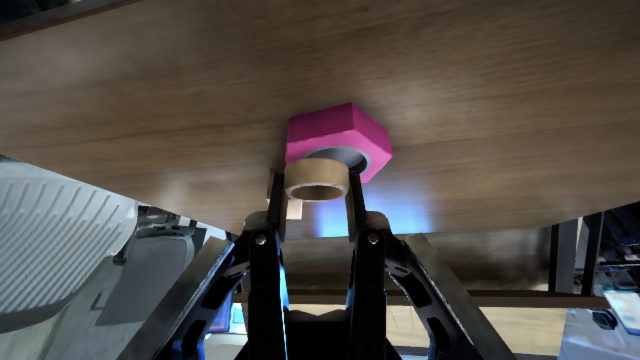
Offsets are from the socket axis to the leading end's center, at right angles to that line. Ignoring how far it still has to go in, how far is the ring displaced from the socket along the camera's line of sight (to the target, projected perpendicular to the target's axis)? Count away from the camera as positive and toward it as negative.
-4.1 mm
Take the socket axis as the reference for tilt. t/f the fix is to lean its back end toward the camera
true
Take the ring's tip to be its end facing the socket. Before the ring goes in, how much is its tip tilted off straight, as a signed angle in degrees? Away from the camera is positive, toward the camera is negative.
-6°
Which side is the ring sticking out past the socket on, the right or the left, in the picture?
left
